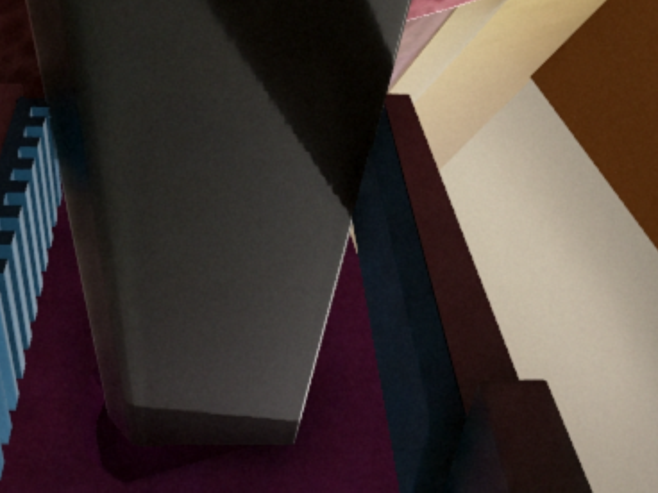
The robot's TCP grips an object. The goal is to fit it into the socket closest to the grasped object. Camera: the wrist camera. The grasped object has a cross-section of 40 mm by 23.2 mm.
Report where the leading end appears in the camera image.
(201, 393)

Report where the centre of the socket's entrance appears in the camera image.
(176, 407)

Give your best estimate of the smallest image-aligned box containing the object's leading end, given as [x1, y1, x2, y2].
[108, 344, 294, 446]

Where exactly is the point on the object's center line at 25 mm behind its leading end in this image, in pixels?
(202, 343)

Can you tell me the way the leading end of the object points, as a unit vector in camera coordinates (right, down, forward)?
[-0.10, 0.61, 0.79]

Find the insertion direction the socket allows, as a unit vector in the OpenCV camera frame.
[-0.11, 0.41, 0.90]

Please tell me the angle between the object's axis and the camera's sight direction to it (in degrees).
22

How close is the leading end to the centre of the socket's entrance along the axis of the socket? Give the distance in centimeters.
Hard to tell from nearly end-on: probably 0.00 to 1.90 cm. A look from the side would settle it.

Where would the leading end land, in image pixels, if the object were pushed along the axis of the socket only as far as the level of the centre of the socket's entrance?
(201, 396)

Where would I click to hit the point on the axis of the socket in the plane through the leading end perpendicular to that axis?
(176, 404)

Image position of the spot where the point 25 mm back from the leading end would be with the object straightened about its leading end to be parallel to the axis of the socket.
(201, 372)

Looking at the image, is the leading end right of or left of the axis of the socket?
right

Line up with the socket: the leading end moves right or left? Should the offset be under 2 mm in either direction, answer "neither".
left

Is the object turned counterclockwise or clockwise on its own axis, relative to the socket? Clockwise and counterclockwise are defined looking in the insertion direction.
clockwise

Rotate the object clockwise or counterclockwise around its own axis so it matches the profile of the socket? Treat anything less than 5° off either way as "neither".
counterclockwise

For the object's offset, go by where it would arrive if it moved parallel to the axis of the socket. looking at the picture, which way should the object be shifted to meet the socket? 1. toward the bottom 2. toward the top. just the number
1

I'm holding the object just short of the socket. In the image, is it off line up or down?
up

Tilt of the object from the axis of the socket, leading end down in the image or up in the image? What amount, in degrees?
13° down

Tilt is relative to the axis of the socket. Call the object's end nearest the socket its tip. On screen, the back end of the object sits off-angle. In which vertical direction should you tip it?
Down
